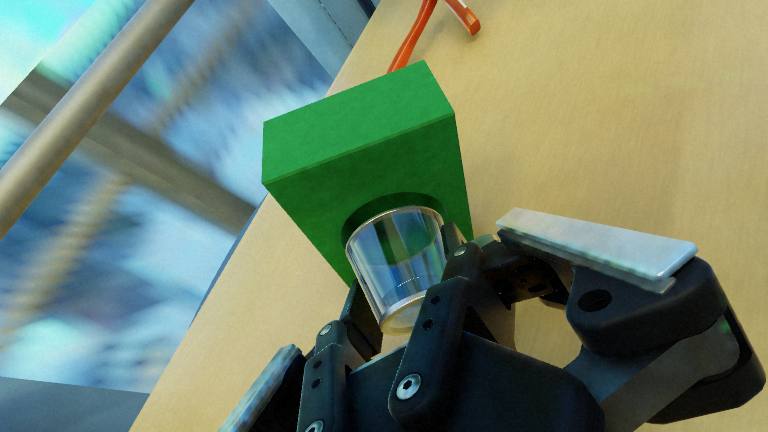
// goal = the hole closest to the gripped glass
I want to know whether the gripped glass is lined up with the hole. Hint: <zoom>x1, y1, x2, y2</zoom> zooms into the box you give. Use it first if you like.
<zoom>290, 130, 500, 340</zoom>
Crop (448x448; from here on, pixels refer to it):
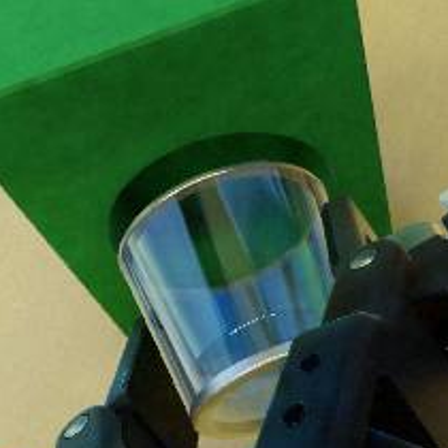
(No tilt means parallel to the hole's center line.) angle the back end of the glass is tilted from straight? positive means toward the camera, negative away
-3°
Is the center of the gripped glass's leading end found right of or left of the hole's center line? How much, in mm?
1.1 mm left
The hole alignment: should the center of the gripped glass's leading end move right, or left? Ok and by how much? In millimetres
1.1 mm right
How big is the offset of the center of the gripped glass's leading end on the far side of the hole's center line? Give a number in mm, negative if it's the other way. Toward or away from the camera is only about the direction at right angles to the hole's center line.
0.3
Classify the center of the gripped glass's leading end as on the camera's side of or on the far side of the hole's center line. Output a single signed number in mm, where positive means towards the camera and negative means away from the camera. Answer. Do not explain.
-0.3
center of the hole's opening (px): [224, 215]
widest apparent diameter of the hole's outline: 235 px
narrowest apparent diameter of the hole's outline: 140 px
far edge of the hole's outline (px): [240, 275]
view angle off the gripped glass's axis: 58°
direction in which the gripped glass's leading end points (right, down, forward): [-0.29, -0.75, 0.59]
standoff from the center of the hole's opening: 4.7 mm
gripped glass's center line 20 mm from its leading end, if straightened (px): [245, 308]
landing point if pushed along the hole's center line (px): [219, 217]
